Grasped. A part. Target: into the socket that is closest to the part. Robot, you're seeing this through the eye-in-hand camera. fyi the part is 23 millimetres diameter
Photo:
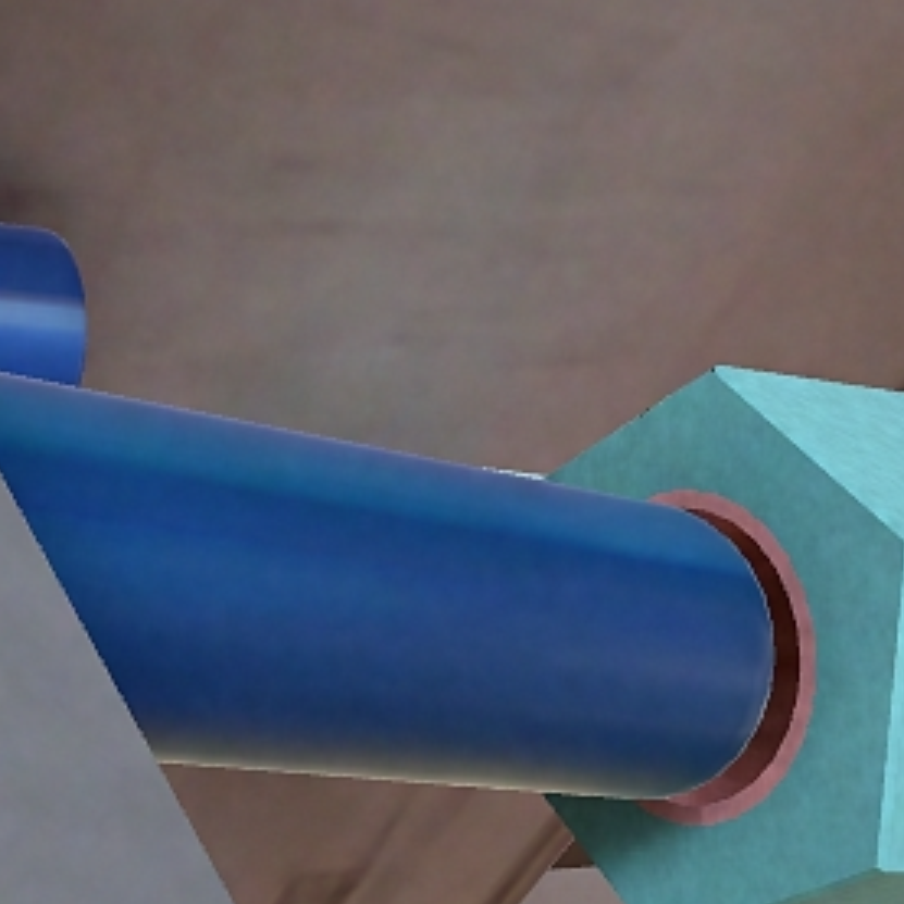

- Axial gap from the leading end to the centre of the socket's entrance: 5.1 mm
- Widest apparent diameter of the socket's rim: 297 px
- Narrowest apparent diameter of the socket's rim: 218 px
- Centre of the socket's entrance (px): (683, 654)
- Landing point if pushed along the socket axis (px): (699, 653)
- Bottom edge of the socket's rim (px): (682, 805)

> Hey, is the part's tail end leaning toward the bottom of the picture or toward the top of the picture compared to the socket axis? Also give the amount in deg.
Up, 3 degrees

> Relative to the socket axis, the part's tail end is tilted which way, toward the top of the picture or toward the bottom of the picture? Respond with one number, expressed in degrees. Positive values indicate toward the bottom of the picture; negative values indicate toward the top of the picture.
-3
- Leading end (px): (651, 650)
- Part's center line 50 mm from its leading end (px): (162, 582)

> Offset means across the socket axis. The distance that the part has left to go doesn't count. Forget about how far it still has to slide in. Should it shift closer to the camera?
No

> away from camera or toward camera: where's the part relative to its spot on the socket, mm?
toward camera, 1.8 mm
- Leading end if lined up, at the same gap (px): (634, 651)
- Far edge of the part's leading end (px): (536, 641)

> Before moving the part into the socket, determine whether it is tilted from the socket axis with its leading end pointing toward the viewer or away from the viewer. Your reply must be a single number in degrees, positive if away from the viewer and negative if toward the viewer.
8

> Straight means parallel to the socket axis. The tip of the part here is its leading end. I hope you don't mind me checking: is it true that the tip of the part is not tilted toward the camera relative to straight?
Yes
